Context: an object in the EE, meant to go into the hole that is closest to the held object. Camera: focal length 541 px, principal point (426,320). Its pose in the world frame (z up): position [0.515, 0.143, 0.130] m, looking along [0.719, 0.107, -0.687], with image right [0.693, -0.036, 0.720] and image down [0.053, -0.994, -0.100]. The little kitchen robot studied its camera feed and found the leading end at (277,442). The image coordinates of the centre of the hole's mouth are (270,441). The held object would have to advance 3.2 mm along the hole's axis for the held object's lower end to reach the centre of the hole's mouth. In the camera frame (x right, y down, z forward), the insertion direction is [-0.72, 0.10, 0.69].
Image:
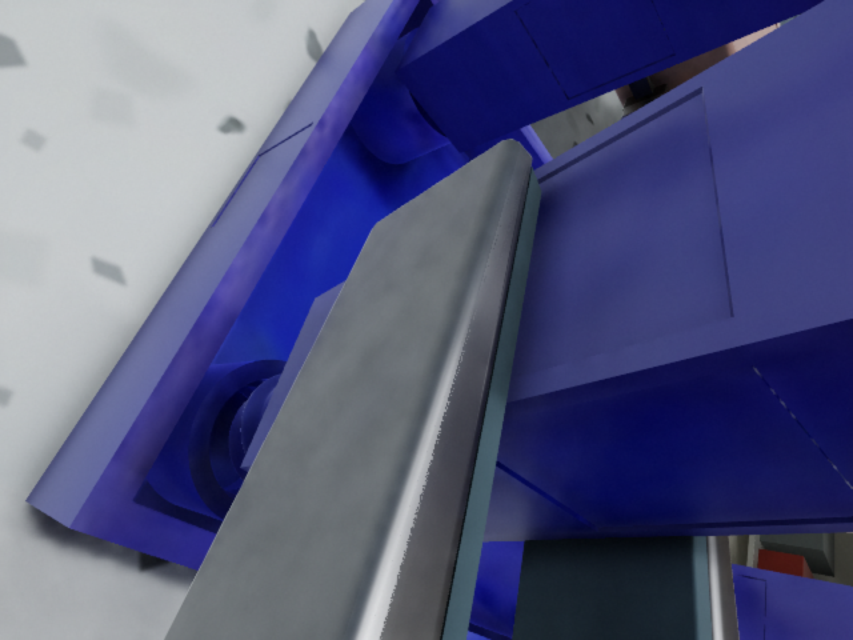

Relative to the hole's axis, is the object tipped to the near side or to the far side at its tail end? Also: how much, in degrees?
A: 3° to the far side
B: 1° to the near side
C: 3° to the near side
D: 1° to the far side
C
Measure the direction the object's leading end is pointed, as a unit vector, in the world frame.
[0.02, -0.20, -0.98]
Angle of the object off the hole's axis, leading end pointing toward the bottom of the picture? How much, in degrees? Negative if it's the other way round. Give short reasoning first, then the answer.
Leading end at (277,442)
50 mm back along its center line: (467,388)
If it were straight, that would be at (480,463)
The difference has a component of 72.5 px toward the top of the picture
At about 7.7 px/mm, that's 72.5 / 7.7 = 9.4 mm
Its tail end leans asin(9.4 / 50) = 11° that way, so its leading end points toward the bottom of the picture
Answer: 11
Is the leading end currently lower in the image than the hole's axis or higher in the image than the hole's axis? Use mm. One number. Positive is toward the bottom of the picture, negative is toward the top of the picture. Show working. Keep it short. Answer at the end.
Leading end at (277,442), hole at (270,441)
Gap along the axis ≈ 3.2 mm
Pushed straight in, it lands at (269,441)
Its miss has a component of 0.1 px toward the top of the picture
Scale that way ≈ 5.21 px/mm
Offset = 0.1 / 5.21 = 0.0 mm
Answer: 0.0
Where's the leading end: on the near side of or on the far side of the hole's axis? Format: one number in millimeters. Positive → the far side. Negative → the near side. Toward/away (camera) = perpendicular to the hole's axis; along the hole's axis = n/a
-0.4
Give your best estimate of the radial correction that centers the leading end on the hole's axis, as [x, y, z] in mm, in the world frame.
[0.3, -0.1, 0.0]
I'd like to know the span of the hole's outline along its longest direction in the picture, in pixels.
132 px
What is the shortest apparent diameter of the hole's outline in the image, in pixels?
112 px
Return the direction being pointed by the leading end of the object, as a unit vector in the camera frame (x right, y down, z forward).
[-0.69, 0.29, 0.67]
